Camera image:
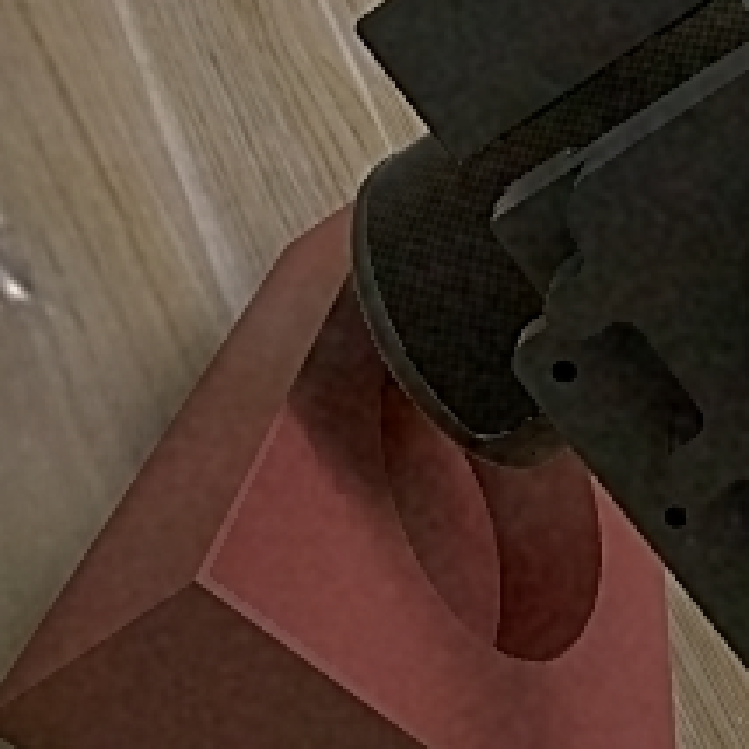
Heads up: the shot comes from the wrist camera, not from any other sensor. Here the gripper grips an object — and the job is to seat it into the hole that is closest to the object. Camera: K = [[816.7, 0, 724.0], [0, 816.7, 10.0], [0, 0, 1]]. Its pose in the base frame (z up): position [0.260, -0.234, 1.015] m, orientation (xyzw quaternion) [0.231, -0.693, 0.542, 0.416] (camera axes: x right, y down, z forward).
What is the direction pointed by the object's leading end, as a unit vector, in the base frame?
[0.02, 0.01, -1.00]
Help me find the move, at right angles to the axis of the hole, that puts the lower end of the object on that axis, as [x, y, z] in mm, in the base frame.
[-41.1, 4.6, 0.0]
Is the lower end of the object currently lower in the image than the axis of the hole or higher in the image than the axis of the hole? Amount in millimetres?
higher, 37.3 mm
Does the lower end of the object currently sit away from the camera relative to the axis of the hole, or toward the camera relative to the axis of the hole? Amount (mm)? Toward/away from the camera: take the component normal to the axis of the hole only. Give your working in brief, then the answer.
Leading end at [465, 306], hole at [503, 466]
Gap along the axis ≈ 20.4 mm
Pushed straight in, it lands at [397, 351]
Its miss has a component of 43.1 px toward the camera
Scale that way ≈ 2.42 px/mm
Offset = 43.1 / 2.42 = 17.8 mm
Answer: toward, 17.8 mm
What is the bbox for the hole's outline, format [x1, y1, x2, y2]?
[381, 312, 601, 662]
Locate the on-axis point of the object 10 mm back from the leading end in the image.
[499, 284]
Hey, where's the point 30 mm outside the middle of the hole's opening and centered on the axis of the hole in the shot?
[599, 404]
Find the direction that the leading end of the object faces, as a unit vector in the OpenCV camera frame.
[-0.83, 0.55, 0.06]
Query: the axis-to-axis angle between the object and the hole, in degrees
1°
